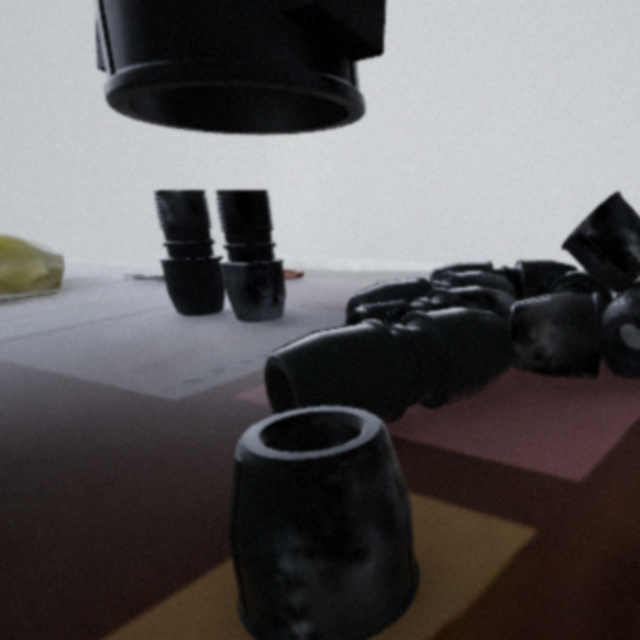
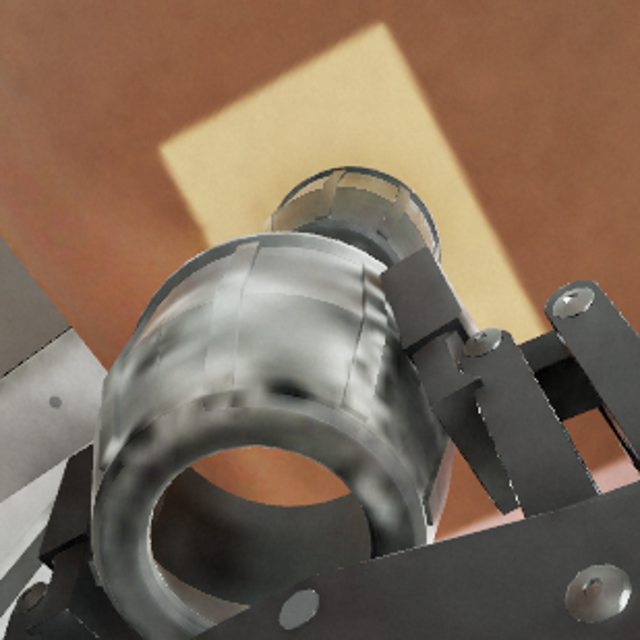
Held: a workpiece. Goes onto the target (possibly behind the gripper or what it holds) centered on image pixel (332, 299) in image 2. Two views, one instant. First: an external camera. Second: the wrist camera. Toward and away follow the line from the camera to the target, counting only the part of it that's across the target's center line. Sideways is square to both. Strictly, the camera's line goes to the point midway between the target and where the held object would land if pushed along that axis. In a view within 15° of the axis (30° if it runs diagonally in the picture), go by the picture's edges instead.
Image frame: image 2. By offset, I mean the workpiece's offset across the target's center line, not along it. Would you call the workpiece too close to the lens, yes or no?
Yes

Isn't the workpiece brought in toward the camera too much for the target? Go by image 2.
Yes

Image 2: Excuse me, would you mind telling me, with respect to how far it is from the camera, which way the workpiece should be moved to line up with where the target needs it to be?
Farther from the camera

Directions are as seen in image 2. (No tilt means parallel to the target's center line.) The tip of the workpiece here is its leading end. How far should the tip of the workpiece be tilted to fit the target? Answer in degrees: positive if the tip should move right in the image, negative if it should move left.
+6°

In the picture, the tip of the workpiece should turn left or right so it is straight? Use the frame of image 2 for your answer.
right

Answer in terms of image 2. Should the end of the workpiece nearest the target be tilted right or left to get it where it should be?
right
